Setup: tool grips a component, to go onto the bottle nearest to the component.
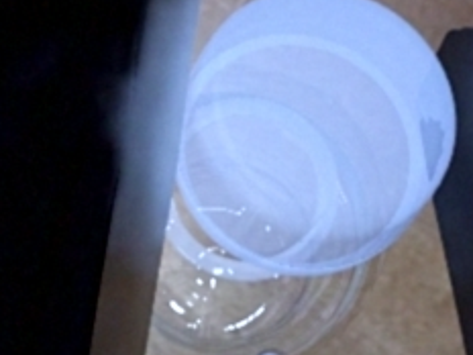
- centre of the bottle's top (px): (247, 186)
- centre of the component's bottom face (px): (300, 148)
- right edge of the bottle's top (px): (341, 188)
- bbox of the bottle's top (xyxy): [151, 96, 339, 280]
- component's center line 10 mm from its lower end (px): (322, 115)
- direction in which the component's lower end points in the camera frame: [-0.21, 0.43, 0.88]
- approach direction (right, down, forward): [-0.15, 0.35, 0.92]
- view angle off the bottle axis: 12°
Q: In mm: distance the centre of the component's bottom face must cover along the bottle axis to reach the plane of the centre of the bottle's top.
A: Unclear from nearly end-on: about 28 to 40 mm. A side view would help.
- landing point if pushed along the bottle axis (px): (267, 201)
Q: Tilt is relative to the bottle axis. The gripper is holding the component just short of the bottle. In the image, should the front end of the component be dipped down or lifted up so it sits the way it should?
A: up
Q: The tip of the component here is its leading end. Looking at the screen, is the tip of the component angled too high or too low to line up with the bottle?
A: Too low
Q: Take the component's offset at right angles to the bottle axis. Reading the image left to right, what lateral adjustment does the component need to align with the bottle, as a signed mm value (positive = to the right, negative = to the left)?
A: -3.1 mm
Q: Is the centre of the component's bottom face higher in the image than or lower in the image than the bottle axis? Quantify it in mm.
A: 2.3 mm lower
